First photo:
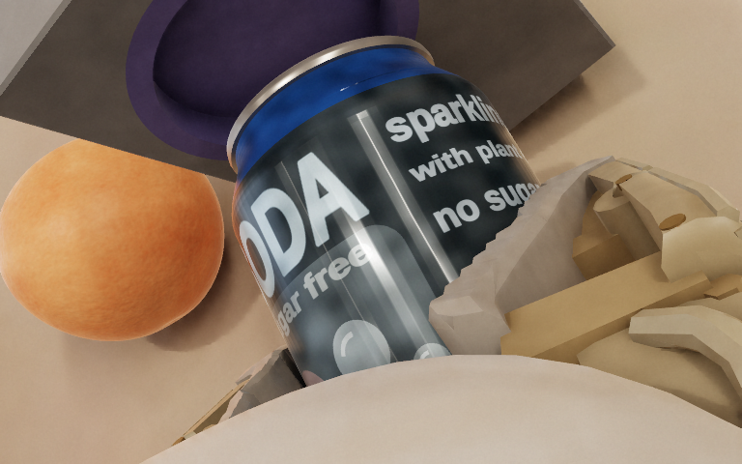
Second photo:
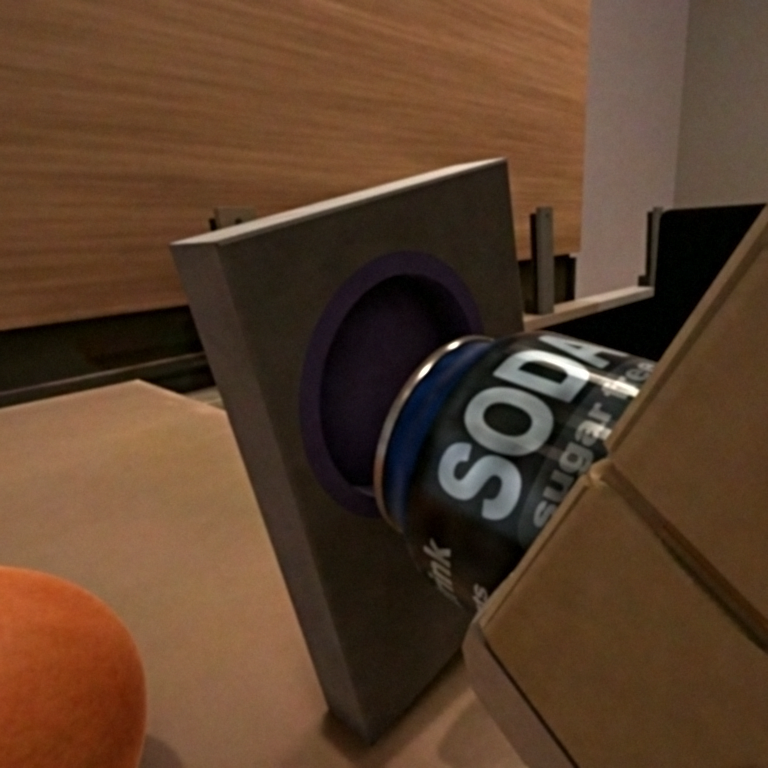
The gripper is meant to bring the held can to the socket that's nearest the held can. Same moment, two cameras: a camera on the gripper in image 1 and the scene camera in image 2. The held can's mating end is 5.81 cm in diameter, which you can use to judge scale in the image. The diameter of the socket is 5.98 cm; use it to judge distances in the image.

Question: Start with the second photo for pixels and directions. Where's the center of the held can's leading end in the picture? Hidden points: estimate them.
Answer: (449,436)
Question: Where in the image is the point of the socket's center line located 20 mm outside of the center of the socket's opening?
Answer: (468,400)
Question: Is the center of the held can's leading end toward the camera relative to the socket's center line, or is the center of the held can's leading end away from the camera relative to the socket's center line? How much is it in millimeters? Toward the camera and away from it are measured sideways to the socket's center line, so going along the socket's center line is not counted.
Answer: 7 mm away
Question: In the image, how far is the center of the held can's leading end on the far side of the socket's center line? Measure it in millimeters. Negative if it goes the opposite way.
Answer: 7
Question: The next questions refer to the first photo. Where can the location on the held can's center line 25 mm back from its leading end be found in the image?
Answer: (377,198)
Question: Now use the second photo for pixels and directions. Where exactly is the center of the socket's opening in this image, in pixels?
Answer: (408,387)
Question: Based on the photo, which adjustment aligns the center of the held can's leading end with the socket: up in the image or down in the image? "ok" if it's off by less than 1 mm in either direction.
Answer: up
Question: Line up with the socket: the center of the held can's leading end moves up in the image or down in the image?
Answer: up
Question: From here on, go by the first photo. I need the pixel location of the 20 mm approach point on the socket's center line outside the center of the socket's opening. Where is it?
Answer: (311,123)
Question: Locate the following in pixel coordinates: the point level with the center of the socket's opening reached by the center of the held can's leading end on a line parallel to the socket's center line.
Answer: (314,78)
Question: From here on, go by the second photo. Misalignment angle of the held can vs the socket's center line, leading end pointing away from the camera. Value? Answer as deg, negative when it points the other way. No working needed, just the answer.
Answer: -3.1
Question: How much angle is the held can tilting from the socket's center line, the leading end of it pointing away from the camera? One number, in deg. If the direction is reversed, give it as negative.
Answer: -3.1
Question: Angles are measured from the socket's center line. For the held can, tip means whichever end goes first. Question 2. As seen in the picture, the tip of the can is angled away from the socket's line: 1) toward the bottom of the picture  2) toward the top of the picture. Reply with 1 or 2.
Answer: 2
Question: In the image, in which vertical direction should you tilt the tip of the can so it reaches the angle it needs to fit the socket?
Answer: Down
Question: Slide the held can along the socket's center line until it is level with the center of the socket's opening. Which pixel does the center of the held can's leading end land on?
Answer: (415,427)
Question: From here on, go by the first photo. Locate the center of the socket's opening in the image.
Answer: (282,61)
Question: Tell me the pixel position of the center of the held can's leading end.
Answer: (331,113)
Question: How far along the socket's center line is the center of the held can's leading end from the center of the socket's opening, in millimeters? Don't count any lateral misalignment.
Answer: 12 mm
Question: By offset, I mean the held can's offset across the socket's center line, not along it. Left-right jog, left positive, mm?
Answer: 5 mm
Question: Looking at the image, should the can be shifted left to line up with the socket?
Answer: Yes
